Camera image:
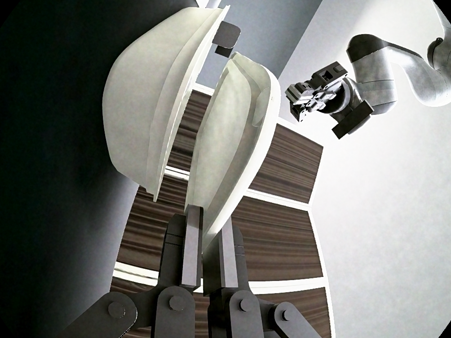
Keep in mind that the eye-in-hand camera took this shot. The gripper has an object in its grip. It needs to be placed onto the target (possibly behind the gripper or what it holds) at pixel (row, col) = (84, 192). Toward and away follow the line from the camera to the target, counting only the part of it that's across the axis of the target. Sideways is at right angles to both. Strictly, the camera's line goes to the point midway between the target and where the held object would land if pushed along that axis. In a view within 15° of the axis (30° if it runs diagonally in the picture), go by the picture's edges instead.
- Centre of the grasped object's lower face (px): [209, 123]
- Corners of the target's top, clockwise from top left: [230, 2], [153, 212], [182, 88], [194, 84]
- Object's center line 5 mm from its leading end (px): [215, 125]
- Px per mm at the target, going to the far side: 0.1
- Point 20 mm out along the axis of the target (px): [214, 92]
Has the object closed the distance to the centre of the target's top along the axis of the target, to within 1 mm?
No
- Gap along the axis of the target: 24.1 mm
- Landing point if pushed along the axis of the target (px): [181, 114]
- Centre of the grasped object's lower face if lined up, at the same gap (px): [219, 94]
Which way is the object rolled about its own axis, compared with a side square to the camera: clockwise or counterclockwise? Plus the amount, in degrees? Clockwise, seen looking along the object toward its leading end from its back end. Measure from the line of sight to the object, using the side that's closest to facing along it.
23.8 degrees counterclockwise
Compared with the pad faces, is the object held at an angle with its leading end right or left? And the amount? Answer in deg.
Hard to tell from this view: somewhere between 109.0 degrees left and 79.0 degrees left. A closer look or another angle would help.
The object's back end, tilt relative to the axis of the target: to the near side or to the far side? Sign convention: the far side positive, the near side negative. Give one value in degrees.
-0.9
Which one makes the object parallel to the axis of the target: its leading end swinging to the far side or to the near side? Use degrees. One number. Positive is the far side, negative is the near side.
-0.9
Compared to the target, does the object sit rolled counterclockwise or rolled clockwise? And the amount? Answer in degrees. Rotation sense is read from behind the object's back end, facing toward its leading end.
20.9 degrees clockwise
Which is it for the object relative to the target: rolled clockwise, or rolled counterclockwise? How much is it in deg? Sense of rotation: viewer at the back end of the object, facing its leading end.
20.9 degrees clockwise
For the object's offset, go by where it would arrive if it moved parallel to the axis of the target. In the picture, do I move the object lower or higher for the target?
Move it higher in the picture.
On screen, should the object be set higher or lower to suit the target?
higher
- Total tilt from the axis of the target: 0.9 degrees
